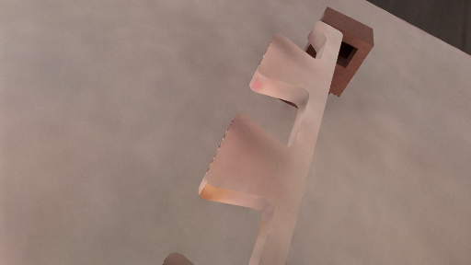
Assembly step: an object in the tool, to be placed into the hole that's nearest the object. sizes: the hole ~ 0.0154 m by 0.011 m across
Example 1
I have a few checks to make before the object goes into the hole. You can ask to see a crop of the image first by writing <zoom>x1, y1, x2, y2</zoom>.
<zoom>260, 0, 380, 120</zoom>
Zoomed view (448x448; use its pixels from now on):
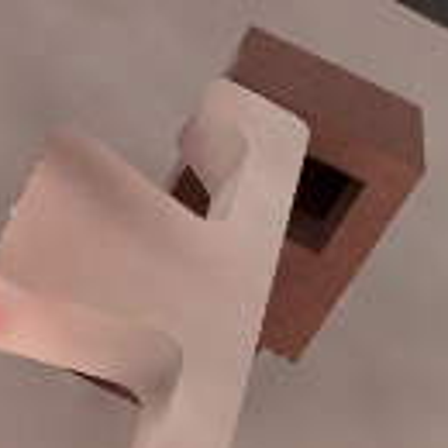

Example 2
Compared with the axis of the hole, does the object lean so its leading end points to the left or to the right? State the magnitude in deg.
1.7° right

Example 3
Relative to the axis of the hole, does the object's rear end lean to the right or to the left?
left

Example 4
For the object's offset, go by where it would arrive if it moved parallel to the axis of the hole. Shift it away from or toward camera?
Away

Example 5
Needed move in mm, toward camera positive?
-10.4 mm

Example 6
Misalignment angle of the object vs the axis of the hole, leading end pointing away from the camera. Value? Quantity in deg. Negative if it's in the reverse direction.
-14.6

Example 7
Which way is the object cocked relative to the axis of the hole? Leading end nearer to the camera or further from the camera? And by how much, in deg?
14.6° nearer

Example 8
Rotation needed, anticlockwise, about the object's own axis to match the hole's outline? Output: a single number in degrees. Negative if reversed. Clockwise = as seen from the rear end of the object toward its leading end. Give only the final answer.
+3.3

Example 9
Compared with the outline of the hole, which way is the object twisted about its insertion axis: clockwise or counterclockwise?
It's twisted clockwise.

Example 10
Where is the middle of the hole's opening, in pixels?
(288, 193)

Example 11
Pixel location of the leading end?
(244, 125)

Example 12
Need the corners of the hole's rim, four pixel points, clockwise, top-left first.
(256, 128), (366, 182), (319, 255), (214, 203)

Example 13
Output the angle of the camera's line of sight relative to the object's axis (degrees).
31.7

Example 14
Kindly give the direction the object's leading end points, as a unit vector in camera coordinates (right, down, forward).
[0.33, -0.71, 0.62]

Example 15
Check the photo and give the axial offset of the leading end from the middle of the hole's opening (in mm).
9.1

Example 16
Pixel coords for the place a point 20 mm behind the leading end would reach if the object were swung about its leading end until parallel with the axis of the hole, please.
(228, 181)

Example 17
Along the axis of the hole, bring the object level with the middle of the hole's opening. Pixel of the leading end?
(251, 103)
